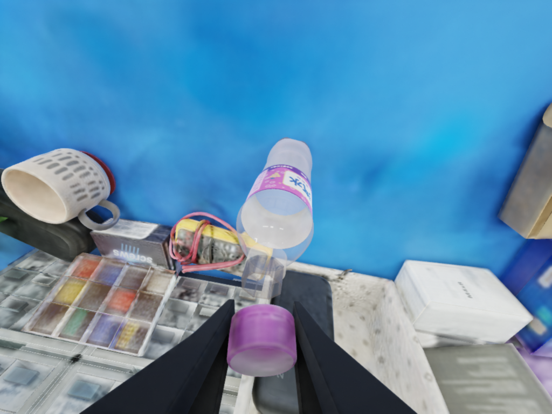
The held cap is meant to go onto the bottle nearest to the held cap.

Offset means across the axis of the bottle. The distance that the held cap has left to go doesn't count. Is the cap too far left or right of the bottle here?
right
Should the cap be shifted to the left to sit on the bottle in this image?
Yes
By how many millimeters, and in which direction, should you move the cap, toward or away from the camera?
3.4 mm away from the camera
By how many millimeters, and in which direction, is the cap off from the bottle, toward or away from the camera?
3.4 mm toward the camera
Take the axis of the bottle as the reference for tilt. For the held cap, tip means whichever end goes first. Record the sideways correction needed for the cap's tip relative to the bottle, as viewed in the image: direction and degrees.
Right, 9.6°
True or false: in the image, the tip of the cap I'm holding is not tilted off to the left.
False
